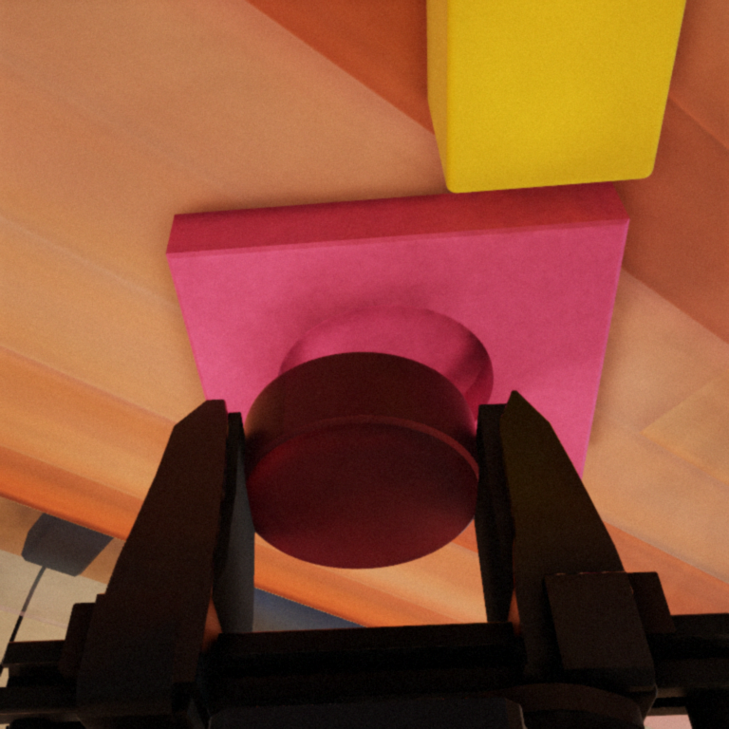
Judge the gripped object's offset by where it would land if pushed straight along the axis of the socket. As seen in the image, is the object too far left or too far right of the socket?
Too far left

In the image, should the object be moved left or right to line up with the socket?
Right

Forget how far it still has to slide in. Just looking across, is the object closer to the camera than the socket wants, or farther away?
closer
